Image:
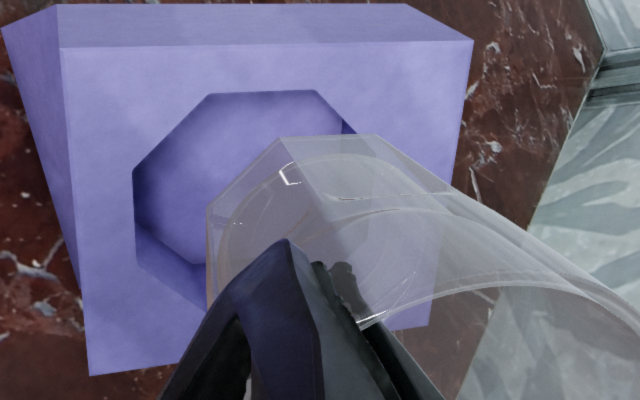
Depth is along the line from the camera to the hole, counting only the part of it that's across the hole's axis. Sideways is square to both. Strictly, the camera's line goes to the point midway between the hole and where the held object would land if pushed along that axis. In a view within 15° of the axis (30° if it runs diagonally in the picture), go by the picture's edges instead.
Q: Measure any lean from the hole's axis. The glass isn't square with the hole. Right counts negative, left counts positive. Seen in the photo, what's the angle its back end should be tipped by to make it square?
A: -2°
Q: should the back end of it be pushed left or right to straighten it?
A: right
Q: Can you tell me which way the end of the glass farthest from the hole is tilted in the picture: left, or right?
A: Left
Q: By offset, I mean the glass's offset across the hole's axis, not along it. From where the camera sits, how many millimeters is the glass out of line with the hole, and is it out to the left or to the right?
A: 9.9 mm, to the right
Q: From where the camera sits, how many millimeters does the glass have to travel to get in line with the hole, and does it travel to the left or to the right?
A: 9.9 mm, to the left
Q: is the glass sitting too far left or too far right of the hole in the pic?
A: too far right
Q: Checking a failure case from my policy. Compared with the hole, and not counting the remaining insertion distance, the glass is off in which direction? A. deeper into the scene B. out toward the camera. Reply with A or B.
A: A
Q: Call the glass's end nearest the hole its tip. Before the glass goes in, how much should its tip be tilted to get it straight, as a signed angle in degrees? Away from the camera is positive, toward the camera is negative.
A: -3°
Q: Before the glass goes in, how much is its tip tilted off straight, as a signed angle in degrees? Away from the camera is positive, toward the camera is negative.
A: +3°
